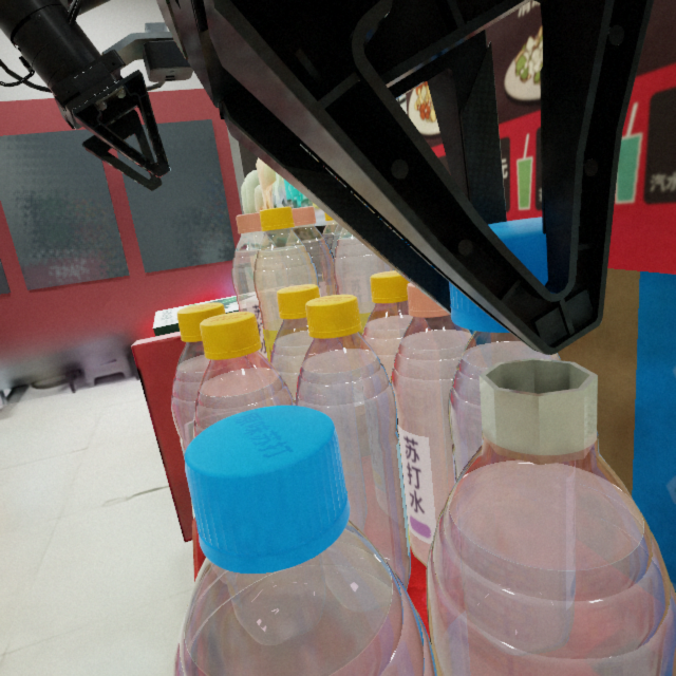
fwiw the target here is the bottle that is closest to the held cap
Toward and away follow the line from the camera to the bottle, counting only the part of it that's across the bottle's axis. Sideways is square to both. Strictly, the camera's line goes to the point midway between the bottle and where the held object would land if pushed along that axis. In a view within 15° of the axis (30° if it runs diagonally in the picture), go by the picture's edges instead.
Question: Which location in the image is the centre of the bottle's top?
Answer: (535, 375)
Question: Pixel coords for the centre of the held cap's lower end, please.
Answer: (520, 311)
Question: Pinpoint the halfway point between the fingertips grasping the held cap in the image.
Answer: (519, 312)
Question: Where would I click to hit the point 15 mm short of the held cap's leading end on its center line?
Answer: (516, 246)
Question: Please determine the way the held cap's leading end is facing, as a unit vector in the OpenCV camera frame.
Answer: [0.17, 0.95, 0.28]
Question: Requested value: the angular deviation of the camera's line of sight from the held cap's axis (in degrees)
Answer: 74.4°
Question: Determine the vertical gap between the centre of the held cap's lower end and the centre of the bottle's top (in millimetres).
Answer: 15.5 mm
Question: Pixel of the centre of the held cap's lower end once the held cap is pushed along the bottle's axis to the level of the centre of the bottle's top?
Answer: (522, 374)
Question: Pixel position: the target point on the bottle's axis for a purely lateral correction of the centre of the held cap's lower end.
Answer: (534, 311)
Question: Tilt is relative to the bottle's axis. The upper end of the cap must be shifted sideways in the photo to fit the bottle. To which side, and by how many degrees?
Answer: Right, 1.6°
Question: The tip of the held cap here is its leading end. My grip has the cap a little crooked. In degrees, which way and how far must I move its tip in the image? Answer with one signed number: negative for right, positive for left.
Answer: 1.6°
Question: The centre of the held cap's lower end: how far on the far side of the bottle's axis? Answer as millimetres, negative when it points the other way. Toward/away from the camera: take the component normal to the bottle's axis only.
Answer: +0.4
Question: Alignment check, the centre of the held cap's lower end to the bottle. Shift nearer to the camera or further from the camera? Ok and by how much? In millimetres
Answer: nearer, 0.4 mm
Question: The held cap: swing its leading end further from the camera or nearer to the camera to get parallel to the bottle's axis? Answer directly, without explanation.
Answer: nearer
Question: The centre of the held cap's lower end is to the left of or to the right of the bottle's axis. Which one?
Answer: left
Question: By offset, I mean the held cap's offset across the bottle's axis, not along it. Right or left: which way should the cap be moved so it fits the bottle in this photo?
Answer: right
